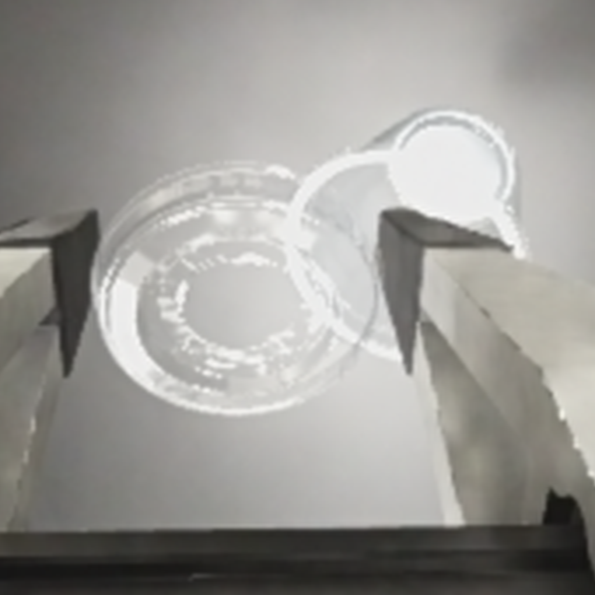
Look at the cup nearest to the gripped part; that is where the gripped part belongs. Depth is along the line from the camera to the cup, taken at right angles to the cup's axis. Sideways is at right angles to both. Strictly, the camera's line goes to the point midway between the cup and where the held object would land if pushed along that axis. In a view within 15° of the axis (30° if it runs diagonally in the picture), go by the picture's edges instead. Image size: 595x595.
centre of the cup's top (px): (400, 262)
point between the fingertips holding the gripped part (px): (239, 222)
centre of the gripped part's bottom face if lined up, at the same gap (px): (368, 320)
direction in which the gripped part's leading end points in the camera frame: [-0.05, -0.53, 0.85]
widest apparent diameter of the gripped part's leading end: 291 px
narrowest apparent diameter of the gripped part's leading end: 232 px
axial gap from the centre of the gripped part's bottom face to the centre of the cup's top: 17 mm
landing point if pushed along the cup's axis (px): (279, 234)
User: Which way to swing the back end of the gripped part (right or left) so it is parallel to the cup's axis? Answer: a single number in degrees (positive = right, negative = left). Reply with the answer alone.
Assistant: -23
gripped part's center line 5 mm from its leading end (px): (238, 306)
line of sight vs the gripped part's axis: 38°
